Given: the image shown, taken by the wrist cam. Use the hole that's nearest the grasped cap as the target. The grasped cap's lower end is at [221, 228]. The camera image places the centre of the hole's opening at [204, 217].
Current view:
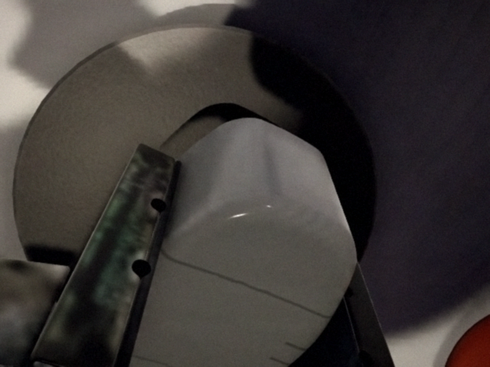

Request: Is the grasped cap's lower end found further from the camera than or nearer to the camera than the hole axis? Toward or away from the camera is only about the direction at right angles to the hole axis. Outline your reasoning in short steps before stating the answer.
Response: Leading end at [221, 228], hole at [204, 217]
Gap along the axis ≈ 9.3 mm
Pushed straight in, it lands at [219, 209]
Its miss has a component of 6.4 px nearer to the camera
Scale that way ≈ 4.37 px/mm
Offset = 6.4 / 4.37 = 1.5 mm
=> Nearer
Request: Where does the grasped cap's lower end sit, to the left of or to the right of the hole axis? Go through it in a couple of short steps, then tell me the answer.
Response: Leading end at [221, 228], hole at [204, 217]
Gap along the axis ≈ 9.3 mm
Pushed straight in, it lands at [219, 209]
Its miss has a component of 15.2 px to the right
Scale that way ≈ 4.76 px/mm
Offset = 15.2 / 4.76 = 3.2 mm
=> Right
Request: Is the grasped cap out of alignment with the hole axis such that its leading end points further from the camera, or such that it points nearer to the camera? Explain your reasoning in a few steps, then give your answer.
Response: Leading end at [221, 228]
20 mm back along its center line: [217, 316]
If it were straight, that would be at [229, 288]
The difference has a component of 30.2 px further from the camera
At about 5.91 px/mm, that's 30.2 / 5.91 = 5.1 mm
Its tail end leans asin(5.1 / 20) = 15° that way, so its leading end points nearer to the camera
=> Nearer
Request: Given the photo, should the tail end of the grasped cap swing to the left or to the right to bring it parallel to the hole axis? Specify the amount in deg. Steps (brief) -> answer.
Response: Leading end at [221, 228]
20 mm back along its center line: [217, 316]
If it were straight, that would be at [229, 288]
The difference has a component of 14.4 px to the left
At about 6.99 px/mm, that's 14.4 / 6.99 = 2.1 mm
Its tail end leans asin(2.1 / 20) = 6° that way, so its leading end points to the right
=> Right, 6°
